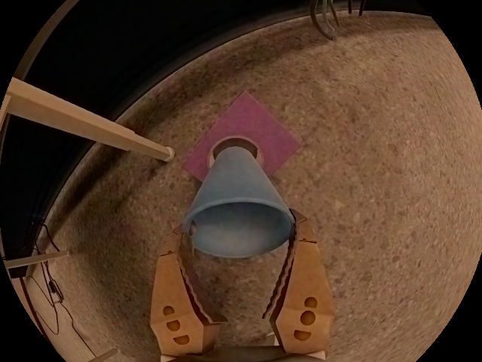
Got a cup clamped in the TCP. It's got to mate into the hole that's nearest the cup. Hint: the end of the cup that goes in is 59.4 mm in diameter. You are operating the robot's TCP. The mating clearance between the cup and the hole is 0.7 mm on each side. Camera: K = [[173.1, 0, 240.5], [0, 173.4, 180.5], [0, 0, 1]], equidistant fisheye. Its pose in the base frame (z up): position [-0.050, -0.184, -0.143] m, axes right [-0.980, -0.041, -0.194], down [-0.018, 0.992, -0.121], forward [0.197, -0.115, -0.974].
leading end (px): (234, 162)
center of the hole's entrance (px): (235, 163)
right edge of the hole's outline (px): (261, 162)
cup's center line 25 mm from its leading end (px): (235, 176)
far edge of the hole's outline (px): (236, 186)
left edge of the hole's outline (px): (209, 164)
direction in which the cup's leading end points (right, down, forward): [-0.05, -0.67, 0.74]
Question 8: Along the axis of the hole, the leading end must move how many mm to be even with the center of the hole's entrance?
Hard to tell from this far: probably 0 to 10 mm. A closer look would settle it.
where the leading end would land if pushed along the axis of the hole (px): (234, 159)
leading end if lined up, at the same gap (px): (235, 165)
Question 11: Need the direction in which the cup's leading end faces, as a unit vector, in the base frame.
[0.21, -0.75, -0.63]
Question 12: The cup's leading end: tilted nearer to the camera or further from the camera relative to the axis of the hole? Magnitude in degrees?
nearer, 13.3 degrees
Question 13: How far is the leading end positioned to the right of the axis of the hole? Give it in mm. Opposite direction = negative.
-0.8
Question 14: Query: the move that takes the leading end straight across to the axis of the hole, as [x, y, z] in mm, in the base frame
[-0.5, 3.6, -2.8]
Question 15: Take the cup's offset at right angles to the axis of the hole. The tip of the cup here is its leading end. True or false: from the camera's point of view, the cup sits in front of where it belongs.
True
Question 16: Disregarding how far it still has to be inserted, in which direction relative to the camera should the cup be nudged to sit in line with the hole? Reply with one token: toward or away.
away
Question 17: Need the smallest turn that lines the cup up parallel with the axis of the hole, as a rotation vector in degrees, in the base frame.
[13, 1, 3]
